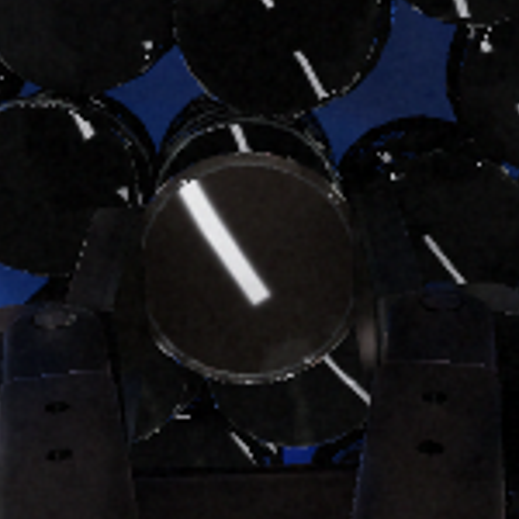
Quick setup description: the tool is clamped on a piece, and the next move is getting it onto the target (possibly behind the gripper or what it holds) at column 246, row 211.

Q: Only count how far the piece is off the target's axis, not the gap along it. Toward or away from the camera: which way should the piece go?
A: Away from the camera
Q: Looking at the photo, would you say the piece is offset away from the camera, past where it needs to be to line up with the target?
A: No
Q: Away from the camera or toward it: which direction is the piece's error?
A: Toward the camera.
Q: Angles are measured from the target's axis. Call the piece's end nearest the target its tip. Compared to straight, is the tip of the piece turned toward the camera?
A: No
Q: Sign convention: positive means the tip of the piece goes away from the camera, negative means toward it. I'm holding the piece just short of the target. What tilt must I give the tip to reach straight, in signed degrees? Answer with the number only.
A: -10
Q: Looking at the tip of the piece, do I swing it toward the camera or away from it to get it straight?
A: Toward
